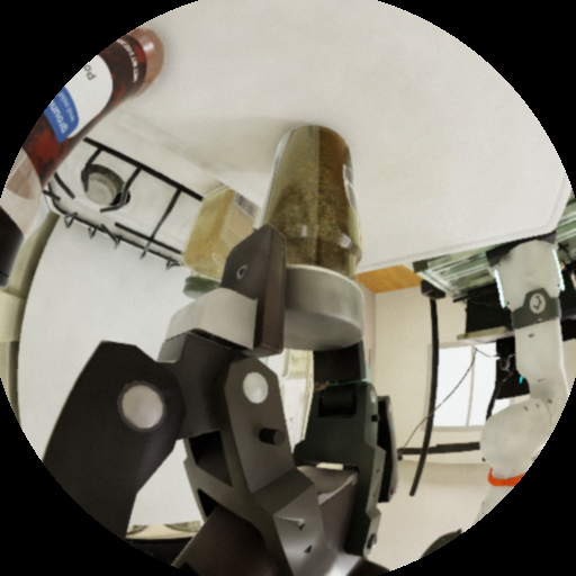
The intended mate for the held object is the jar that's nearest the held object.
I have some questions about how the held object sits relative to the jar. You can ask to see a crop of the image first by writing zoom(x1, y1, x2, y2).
zoom(180, 210, 400, 430)
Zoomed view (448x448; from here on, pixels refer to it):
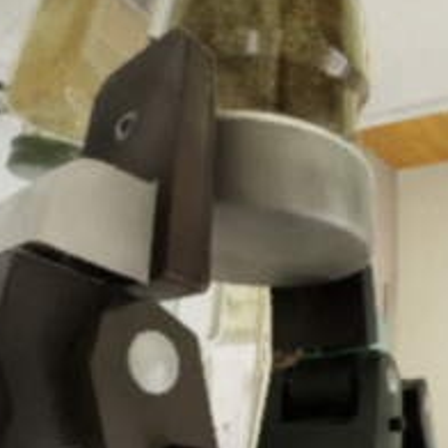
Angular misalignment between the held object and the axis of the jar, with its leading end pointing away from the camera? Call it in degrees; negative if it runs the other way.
10
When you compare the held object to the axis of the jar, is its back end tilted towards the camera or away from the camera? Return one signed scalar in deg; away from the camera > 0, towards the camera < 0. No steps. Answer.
-10
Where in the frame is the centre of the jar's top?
[253, 156]
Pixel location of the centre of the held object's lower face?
[246, 184]
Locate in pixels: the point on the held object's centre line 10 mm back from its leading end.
[241, 237]
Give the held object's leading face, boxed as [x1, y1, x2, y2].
[122, 108, 373, 229]
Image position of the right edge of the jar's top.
[357, 165]
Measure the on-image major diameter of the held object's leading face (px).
251
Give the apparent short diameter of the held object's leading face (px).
119
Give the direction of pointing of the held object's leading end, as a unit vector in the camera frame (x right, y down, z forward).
[0.11, -0.86, 0.49]
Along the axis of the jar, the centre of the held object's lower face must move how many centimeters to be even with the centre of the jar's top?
0.56 cm
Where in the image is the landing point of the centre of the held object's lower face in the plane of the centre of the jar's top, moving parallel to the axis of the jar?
[249, 155]
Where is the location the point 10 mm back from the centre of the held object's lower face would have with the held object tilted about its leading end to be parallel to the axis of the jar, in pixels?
[241, 239]
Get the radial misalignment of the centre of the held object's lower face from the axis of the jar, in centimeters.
0.10
